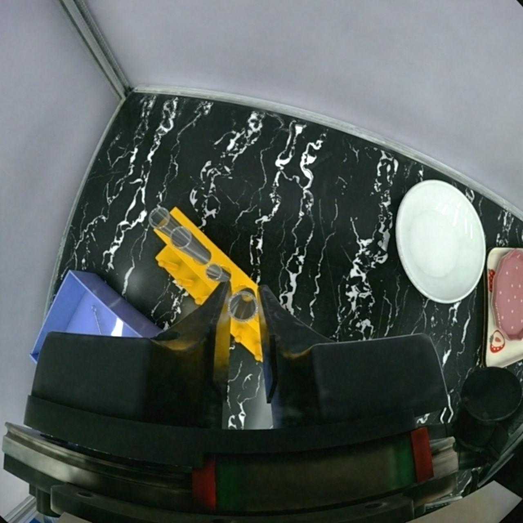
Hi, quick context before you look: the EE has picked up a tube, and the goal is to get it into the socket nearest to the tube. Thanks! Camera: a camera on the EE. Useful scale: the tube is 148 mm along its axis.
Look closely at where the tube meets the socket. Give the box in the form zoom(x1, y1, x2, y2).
zoom(190, 230, 290, 330)
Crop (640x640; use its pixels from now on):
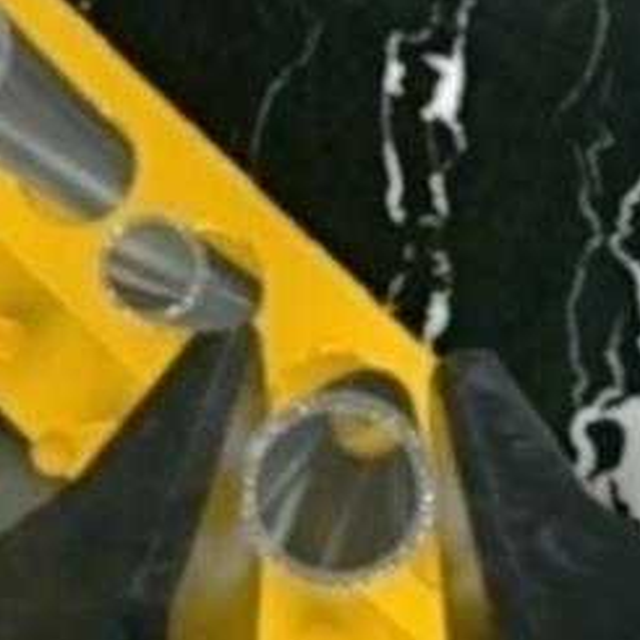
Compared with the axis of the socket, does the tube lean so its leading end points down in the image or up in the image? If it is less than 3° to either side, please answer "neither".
neither
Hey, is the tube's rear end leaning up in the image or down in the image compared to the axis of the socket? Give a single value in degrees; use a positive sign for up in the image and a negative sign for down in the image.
-1.1
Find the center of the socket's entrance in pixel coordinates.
(333, 412)
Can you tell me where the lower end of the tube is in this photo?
(369, 412)
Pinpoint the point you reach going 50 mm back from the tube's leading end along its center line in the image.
(363, 427)
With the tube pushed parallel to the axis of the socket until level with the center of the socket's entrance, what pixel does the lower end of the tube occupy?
(371, 409)
